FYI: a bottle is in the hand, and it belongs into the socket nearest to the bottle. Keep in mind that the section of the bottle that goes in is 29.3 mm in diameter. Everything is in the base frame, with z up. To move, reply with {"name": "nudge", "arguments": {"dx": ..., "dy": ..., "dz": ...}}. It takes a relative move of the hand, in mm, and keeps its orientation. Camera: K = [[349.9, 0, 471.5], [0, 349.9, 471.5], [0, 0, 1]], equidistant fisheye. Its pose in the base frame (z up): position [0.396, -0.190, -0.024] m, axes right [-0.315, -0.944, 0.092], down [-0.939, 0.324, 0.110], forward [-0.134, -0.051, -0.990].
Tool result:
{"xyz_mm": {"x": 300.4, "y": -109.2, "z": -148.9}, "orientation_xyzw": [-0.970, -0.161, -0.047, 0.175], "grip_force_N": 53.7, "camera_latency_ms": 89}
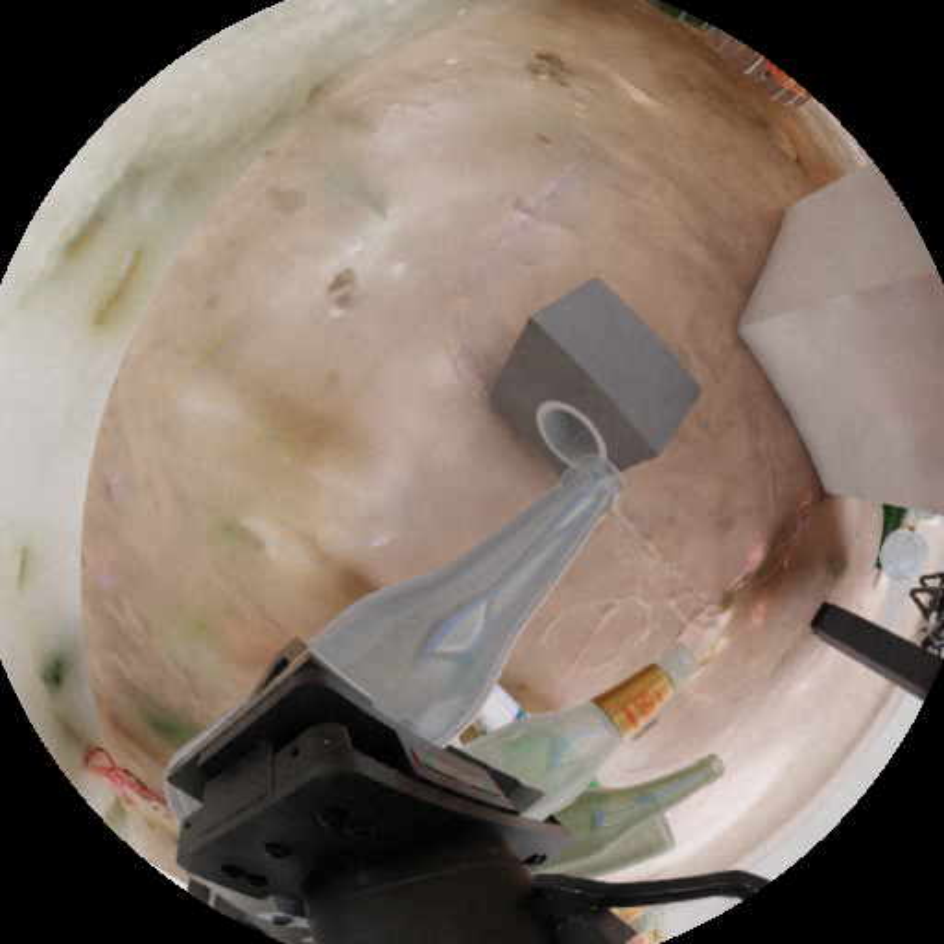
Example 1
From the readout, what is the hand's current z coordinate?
-148.9 mm
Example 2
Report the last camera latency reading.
89 ms
